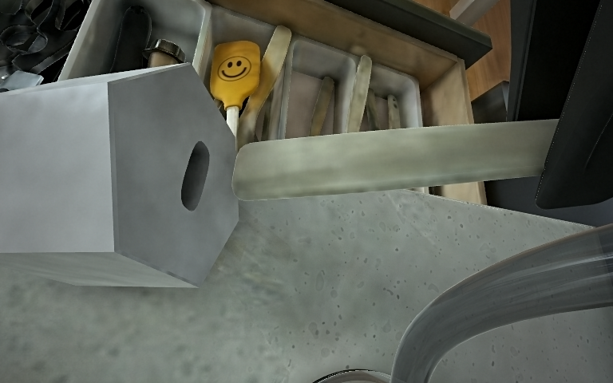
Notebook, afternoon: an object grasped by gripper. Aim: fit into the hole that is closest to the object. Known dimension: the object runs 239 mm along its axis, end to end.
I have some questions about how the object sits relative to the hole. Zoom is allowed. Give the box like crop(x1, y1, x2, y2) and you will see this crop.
crop(110, 20, 470, 380)
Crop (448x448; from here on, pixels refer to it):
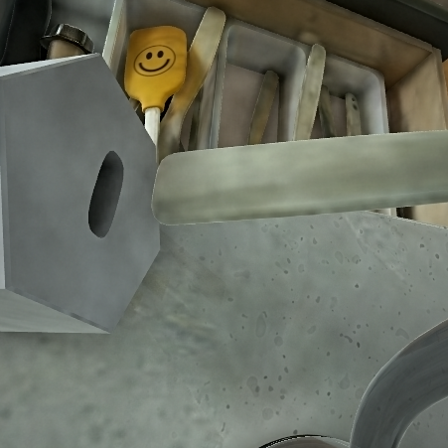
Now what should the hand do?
It's lined up and straight, so push it straight in.
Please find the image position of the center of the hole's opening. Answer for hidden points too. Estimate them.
(107, 192)
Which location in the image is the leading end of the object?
(158, 189)
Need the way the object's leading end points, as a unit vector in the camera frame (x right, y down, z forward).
[-0.98, 0.07, 0.18]
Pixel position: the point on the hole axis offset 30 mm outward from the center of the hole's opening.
(237, 184)
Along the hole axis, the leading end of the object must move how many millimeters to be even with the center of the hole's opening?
12 mm
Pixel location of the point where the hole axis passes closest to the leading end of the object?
(157, 189)
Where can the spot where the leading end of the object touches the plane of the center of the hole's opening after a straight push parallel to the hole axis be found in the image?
(108, 192)
